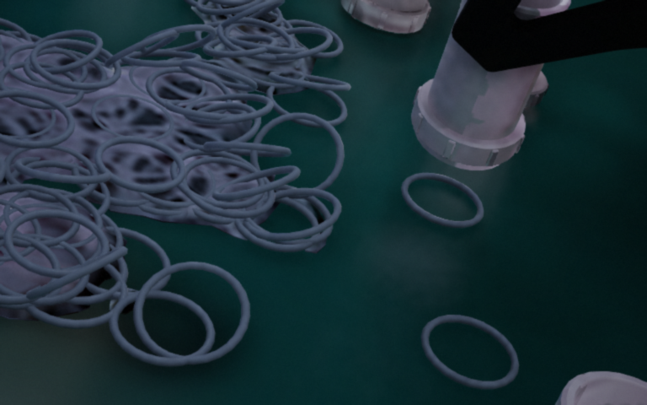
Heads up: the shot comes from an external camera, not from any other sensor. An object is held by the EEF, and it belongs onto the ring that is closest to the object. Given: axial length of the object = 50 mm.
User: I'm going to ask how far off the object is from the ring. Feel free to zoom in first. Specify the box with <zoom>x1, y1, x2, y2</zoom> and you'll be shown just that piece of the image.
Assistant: <zoom>290, 30, 540, 280</zoom>
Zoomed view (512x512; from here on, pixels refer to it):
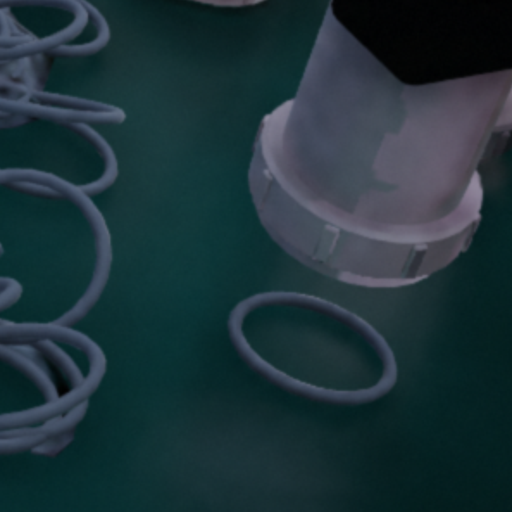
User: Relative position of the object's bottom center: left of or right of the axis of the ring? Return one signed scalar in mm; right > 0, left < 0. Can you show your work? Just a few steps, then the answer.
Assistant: Bottom at (349, 221), ring at (314, 342)
Gap along the axis ≈ 19.1 mm
Pushed straight on, it lands at (303, 336)
Its miss has a component of 12.7 px left
Scale that way ≈ 7.37 px/mm
Offset = 12.7 / 7.37 = 1.7 mm
Answer: -1.7
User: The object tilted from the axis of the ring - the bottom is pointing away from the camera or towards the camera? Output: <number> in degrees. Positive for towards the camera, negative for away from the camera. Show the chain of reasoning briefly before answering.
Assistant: If it were straight, the object would be seen about 62° from end-on
It's seen about 53° from end-on
Its top leans 62 - 53 = 9° towards the camera, so its bottom points away from the camera
Answer: -9
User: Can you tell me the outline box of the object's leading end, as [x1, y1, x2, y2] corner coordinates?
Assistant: [252, 155, 445, 291]
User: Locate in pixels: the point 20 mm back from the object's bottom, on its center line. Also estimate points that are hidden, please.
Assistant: (397, 103)
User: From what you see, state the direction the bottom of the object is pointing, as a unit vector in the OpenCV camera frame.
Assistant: [-0.22, 0.70, 0.67]
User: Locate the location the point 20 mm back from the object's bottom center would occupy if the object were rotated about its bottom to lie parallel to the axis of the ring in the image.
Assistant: (401, 91)
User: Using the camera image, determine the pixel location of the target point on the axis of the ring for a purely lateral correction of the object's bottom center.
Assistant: (361, 226)
